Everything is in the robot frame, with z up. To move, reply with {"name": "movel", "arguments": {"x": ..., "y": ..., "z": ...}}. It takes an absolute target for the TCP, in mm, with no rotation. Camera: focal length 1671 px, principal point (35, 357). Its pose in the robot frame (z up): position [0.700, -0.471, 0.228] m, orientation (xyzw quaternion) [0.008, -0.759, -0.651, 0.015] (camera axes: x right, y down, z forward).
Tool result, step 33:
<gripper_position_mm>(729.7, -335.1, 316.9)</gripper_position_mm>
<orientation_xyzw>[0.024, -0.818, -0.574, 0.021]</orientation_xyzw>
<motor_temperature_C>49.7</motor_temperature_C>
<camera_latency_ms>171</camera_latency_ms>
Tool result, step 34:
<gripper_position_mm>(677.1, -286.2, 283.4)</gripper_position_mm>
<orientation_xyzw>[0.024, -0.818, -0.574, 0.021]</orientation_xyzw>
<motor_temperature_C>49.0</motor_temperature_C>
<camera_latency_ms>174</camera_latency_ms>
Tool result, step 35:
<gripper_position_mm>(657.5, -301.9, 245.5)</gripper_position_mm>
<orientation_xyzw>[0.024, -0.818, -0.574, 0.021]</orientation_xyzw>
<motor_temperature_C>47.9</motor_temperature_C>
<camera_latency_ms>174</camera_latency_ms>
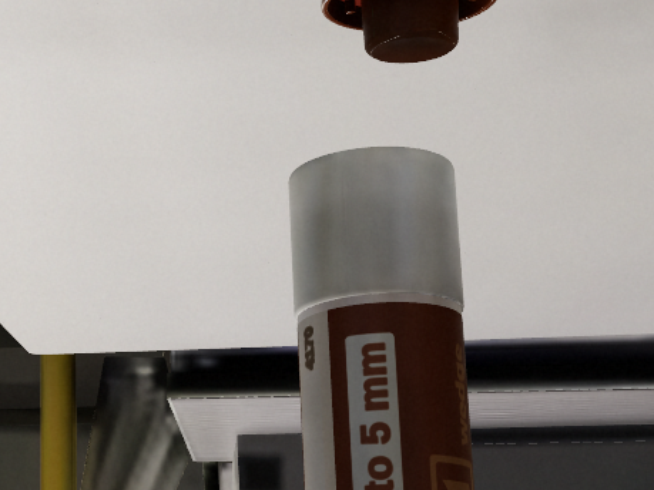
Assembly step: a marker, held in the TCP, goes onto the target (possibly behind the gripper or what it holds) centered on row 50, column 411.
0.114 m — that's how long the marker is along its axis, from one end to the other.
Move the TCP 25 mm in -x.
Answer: {"name": "movel", "arguments": {"x": 632.5, "y": -301.9, "z": 245.5}}
